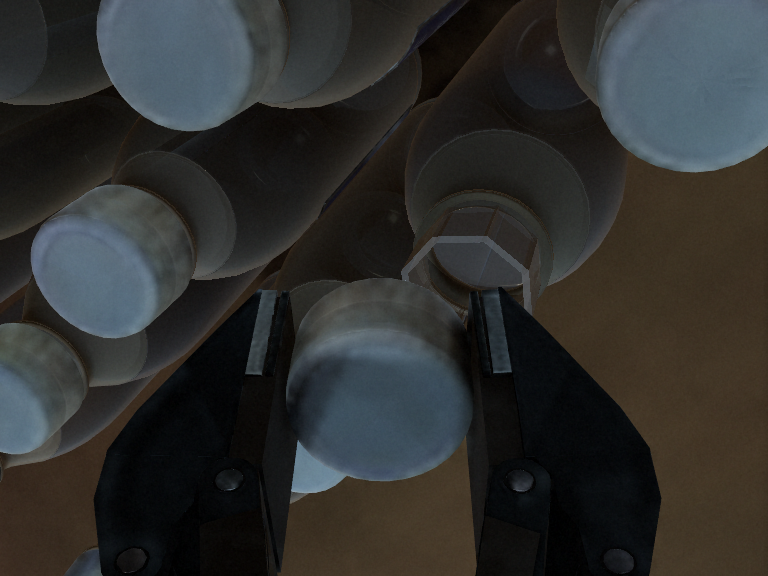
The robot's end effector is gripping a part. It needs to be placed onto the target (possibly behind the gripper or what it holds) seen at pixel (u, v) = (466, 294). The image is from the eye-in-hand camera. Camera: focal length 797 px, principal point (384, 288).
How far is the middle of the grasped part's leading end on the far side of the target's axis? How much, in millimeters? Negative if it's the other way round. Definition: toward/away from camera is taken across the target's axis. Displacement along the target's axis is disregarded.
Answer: 8.9
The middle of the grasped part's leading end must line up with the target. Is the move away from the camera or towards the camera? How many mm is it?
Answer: 8.9 mm towards
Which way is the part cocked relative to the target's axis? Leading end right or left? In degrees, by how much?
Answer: 14 deg left
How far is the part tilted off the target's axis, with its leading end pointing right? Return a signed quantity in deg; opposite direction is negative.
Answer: -14
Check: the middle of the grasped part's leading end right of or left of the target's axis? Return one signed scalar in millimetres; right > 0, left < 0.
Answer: -9.7
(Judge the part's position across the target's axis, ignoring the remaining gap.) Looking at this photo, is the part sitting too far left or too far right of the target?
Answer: It's sitting too far left.
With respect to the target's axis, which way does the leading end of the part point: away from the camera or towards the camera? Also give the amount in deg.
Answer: 6 deg away
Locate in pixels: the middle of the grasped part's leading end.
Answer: (382, 353)
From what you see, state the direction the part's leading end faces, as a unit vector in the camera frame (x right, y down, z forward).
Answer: [0.03, -0.48, 0.88]
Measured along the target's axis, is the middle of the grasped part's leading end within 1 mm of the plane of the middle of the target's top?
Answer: no
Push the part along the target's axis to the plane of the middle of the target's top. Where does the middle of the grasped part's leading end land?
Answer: (405, 308)
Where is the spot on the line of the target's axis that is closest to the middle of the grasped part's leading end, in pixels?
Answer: (448, 340)
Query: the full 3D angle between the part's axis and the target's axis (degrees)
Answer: 15
